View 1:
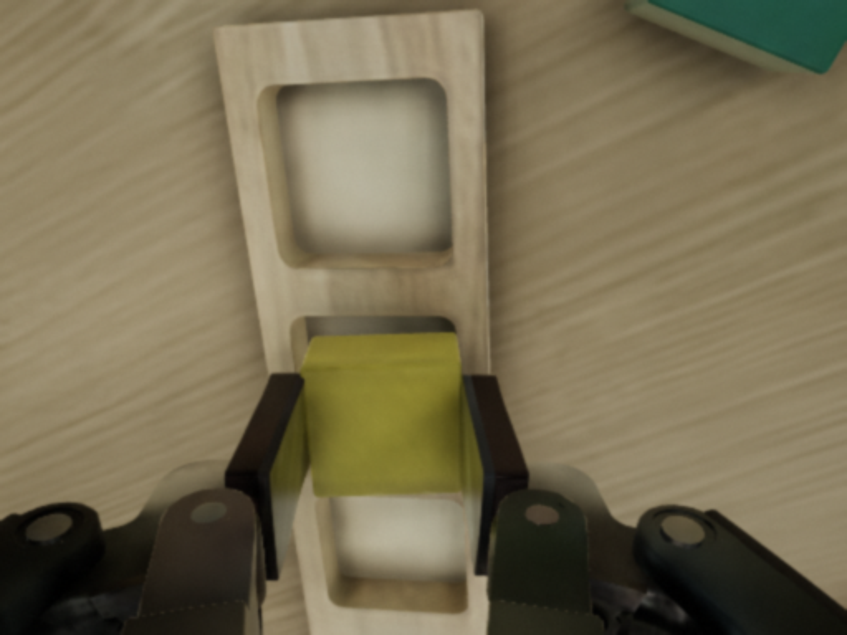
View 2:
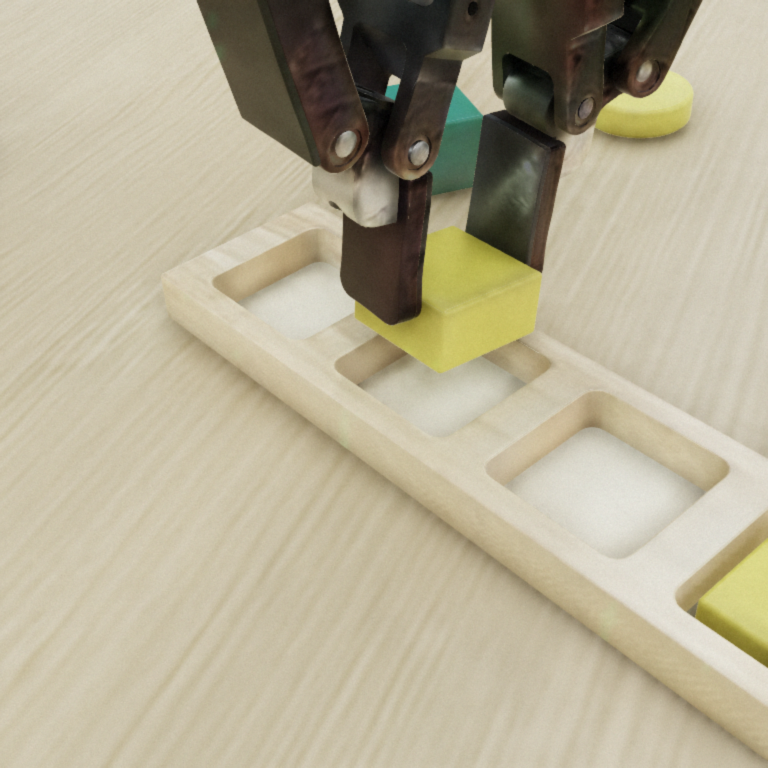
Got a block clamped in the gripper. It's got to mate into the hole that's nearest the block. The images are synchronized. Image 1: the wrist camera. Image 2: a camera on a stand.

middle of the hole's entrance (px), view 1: (377, 391)
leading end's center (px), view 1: (387, 395)
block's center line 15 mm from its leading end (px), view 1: (384, 430)
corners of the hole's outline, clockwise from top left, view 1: (287, 316), (456, 316), (461, 462), (307, 457)
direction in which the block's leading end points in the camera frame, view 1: [-0.02, -0.36, 0.93]
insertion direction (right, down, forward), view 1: [0.12, -0.38, 0.92]
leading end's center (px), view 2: (443, 326)
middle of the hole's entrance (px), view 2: (441, 363)
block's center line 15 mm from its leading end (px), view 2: (449, 271)
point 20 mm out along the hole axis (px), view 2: (440, 296)
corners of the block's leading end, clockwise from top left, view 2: (352, 319), (447, 281), (535, 333), (439, 376)
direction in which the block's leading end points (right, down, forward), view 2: [-0.06, 0.83, 0.56]
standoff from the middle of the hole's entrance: 7.5 mm
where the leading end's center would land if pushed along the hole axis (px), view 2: (444, 350)
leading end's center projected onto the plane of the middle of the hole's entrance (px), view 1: (392, 379)
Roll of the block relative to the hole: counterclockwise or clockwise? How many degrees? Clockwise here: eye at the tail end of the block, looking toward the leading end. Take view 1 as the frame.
clockwise, 1°
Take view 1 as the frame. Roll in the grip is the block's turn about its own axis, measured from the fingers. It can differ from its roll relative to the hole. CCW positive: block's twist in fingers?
+3°
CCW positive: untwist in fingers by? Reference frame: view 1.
-3°
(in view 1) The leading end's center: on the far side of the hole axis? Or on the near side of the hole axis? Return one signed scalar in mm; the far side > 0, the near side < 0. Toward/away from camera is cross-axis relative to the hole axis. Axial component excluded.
-4.6
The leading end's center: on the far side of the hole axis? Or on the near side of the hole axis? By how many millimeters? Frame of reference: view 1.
near side, 4.6 mm
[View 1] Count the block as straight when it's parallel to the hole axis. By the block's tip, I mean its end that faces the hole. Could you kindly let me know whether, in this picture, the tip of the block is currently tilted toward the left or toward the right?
The tip is tilted toward the left.
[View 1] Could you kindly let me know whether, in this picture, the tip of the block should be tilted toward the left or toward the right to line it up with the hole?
The tip should be tilted toward the right.
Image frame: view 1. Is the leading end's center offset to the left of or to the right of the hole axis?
right
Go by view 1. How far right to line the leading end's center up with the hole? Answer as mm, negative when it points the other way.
-2.5
